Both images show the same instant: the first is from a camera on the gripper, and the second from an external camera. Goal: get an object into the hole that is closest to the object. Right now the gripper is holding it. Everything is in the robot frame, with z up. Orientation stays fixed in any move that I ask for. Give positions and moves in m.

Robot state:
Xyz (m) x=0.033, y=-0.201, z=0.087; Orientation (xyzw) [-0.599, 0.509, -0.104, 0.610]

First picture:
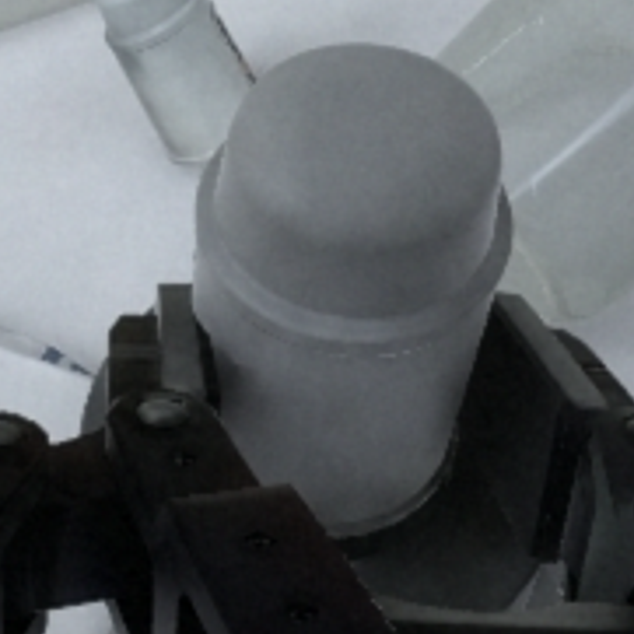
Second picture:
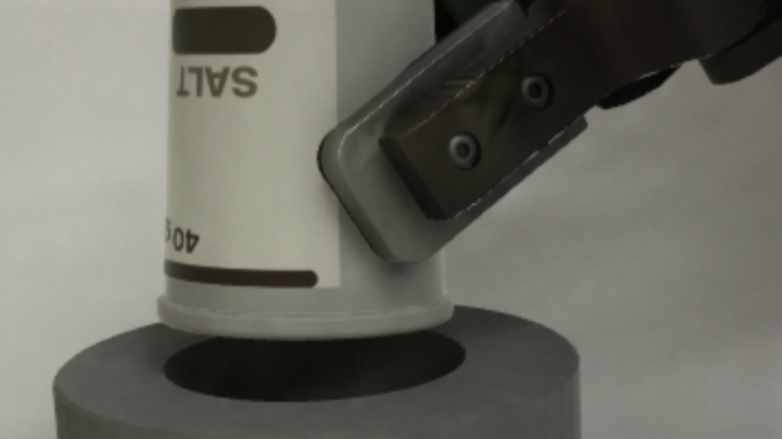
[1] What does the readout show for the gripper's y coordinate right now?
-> -0.201
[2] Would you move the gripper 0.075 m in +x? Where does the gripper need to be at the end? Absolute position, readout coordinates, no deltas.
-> x=0.108, y=-0.201, z=0.087
